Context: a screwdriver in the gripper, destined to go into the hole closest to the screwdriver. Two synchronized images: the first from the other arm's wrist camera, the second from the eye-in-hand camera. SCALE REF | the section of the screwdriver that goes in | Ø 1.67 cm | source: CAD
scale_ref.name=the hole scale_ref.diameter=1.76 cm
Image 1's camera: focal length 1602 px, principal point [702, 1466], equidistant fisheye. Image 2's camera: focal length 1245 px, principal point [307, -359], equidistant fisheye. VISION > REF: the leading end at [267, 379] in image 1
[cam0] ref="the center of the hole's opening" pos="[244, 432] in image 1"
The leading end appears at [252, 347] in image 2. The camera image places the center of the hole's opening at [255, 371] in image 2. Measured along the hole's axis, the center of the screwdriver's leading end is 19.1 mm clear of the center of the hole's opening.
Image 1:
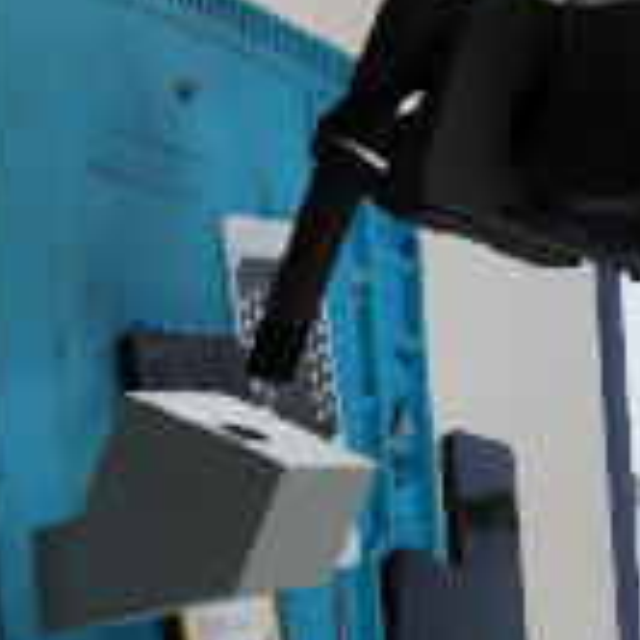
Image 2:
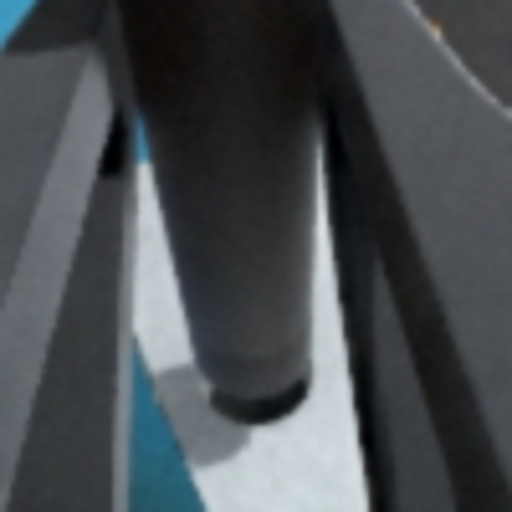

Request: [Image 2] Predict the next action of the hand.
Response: Swing the screwdriver's rear end 7° toward the bottom of the picture, pivoting on its leading end. Then push it straight in.
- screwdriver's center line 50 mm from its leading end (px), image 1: [319, 234]
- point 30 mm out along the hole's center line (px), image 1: [279, 348]
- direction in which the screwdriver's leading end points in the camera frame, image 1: [-0.37, 0.72, 0.58]
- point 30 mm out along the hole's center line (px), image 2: [249, 326]
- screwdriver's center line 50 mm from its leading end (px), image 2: [237, 191]
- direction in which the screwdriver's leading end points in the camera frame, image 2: [-0.01, 0.79, 0.61]
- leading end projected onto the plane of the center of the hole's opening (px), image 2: [255, 374]
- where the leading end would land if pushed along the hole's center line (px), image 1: [245, 432]
